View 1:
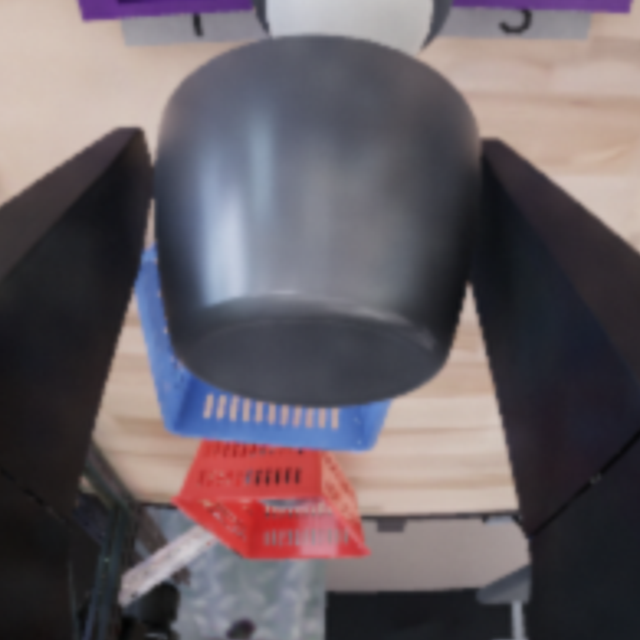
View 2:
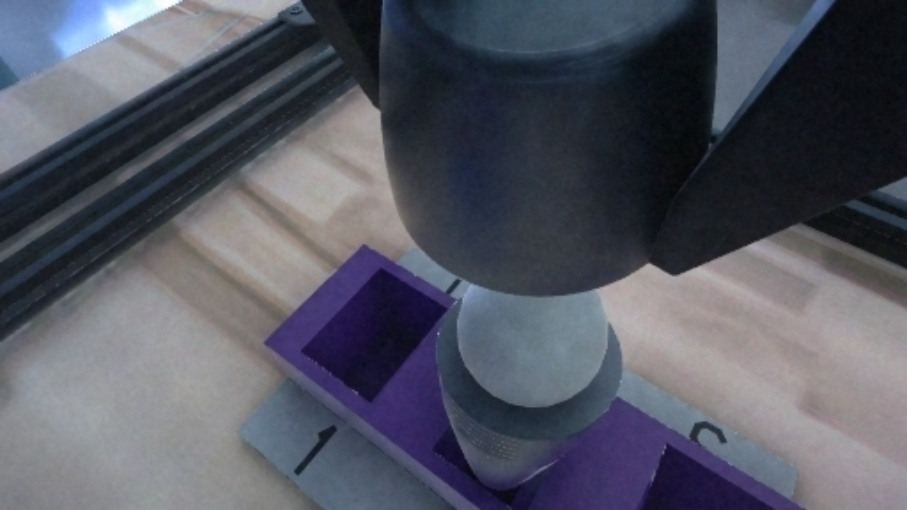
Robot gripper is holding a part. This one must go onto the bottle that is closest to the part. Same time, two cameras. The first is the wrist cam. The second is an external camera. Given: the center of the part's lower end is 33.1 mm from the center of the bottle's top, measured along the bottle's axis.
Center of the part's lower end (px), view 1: (318, 158)
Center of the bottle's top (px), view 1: (348, 42)
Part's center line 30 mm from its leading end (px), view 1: (310, 359)
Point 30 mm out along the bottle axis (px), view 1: (348, 143)
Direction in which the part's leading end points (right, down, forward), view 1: [0.03, -0.78, 0.63]
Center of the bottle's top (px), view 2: (538, 289)
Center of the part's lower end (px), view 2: (538, 158)
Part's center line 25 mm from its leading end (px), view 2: (541, 12)
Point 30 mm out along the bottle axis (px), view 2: (560, 183)
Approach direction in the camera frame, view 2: [0.03, 0.59, 0.81]
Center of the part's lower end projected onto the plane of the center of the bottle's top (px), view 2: (520, 280)
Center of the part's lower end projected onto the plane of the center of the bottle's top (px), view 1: (325, 44)

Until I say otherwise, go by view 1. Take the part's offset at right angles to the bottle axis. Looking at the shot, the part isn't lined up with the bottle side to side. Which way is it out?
Left

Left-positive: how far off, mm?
4.1 mm

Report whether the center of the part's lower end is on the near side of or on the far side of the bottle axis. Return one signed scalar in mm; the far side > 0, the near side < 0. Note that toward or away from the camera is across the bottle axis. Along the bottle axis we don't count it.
+0.6

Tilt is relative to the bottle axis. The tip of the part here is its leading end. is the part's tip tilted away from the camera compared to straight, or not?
no

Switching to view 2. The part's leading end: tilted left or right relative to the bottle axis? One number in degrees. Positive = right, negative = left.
+4

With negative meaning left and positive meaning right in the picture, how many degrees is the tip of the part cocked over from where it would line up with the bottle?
4°

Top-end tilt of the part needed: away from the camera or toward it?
The top end needs tilting 10° away from the camera.
